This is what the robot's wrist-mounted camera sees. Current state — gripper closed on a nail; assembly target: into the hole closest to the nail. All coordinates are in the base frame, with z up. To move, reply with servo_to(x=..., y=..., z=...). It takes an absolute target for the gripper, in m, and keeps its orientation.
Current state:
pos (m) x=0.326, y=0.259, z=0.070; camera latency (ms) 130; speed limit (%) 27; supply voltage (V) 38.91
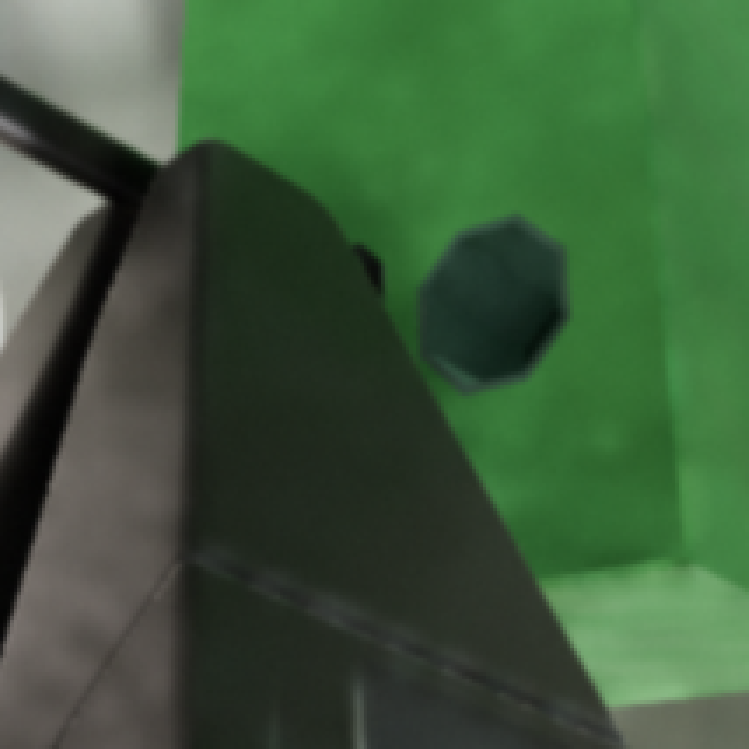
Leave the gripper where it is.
servo_to(x=0.326, y=0.259, z=0.070)
